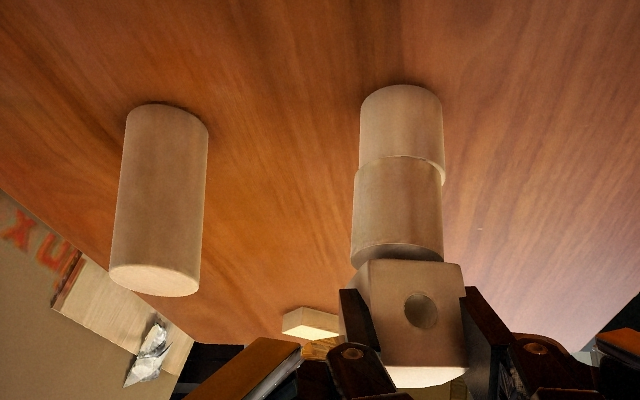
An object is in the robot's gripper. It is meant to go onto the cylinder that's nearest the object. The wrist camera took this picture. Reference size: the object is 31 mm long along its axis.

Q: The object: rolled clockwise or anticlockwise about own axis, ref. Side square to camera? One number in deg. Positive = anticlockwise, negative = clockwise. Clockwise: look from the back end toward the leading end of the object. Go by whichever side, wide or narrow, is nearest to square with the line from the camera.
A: -22
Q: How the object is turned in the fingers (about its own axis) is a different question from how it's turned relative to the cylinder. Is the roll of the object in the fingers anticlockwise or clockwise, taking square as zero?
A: clockwise
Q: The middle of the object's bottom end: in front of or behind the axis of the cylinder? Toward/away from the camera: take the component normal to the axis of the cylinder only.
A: behind
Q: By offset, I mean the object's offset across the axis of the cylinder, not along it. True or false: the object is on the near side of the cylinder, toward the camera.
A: False
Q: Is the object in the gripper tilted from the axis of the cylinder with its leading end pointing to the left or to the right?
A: left
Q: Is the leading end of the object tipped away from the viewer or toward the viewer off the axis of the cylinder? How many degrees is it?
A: toward, 1°
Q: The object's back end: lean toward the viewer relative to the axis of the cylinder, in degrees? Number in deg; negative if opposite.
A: -1
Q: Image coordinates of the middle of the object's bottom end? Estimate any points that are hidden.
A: (397, 277)
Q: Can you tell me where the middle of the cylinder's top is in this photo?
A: (396, 263)
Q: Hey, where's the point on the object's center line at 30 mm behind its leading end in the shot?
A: (407, 377)
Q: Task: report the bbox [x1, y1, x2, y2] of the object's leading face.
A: [340, 256, 461, 294]
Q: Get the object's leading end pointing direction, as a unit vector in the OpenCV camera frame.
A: [-0.03, -0.88, 0.48]
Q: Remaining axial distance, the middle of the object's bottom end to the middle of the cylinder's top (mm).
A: 3 mm
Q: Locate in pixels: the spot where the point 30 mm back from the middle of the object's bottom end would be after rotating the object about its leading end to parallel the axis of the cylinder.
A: (398, 377)
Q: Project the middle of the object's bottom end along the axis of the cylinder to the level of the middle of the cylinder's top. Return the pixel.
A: (397, 267)
